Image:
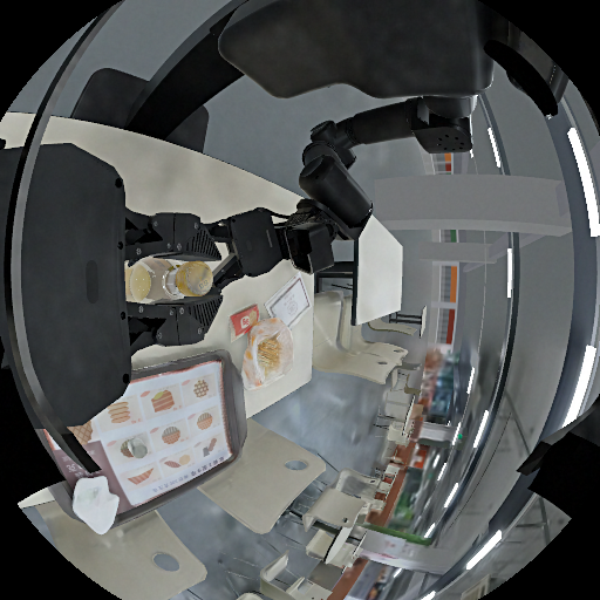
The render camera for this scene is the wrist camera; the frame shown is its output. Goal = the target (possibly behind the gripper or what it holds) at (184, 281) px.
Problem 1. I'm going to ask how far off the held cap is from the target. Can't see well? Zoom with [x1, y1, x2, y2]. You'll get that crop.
[150, 220, 270, 340]
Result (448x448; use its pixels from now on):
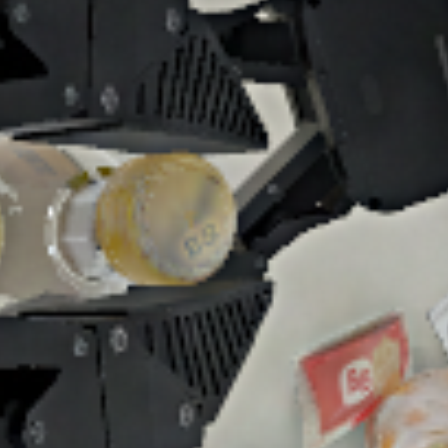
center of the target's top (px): (131, 230)
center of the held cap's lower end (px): (149, 220)
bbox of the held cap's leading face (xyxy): [94, 155, 199, 284]
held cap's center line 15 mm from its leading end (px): (183, 218)
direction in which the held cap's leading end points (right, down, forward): [-0.85, -0.04, 0.52]
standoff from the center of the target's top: 1.1 mm
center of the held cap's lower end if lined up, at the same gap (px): (133, 230)
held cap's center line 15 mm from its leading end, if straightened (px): (181, 218)
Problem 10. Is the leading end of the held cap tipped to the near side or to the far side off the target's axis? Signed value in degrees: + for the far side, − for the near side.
-2
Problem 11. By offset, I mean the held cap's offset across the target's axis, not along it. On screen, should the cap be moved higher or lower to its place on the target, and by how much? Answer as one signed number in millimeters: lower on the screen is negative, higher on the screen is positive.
-2.2 mm
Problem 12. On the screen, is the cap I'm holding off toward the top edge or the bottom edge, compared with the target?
top
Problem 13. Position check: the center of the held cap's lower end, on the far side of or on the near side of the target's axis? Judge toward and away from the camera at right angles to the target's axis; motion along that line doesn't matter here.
far side
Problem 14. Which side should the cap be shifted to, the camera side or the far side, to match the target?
The camera side, 4.5 mm.
